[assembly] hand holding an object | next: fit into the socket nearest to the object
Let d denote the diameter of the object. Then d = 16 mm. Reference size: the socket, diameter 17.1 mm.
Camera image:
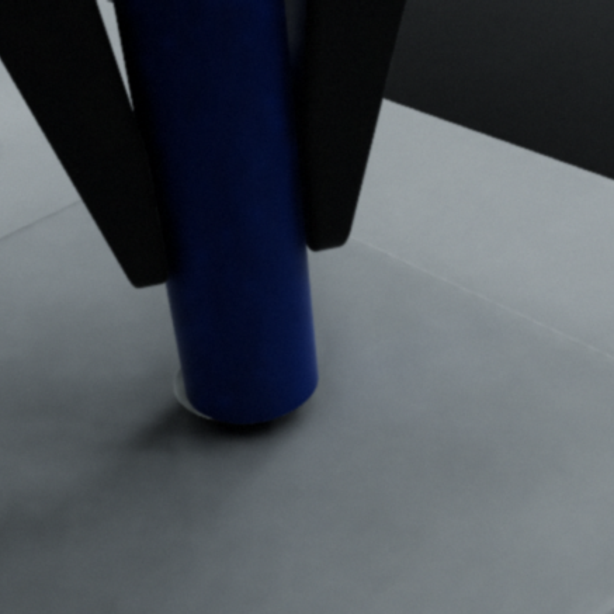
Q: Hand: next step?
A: Shift the object 0.0009 m left and 0.0043 m farther from the camera. Then slide it straight in.
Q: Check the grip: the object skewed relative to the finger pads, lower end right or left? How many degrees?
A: 0°
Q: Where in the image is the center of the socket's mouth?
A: [243, 376]
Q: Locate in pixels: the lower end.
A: [252, 384]
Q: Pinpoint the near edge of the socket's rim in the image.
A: [249, 420]
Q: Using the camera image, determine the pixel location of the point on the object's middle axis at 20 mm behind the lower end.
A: [231, 236]
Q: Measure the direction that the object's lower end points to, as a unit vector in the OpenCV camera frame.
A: [0.11, 0.74, 0.66]
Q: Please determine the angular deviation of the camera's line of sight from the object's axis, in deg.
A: 54
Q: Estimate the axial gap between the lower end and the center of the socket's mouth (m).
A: 0.0018
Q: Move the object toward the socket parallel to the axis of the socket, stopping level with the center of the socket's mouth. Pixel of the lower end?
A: [253, 396]
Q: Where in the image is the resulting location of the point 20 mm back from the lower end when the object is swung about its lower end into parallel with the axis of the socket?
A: [233, 237]
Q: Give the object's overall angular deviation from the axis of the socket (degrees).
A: 1
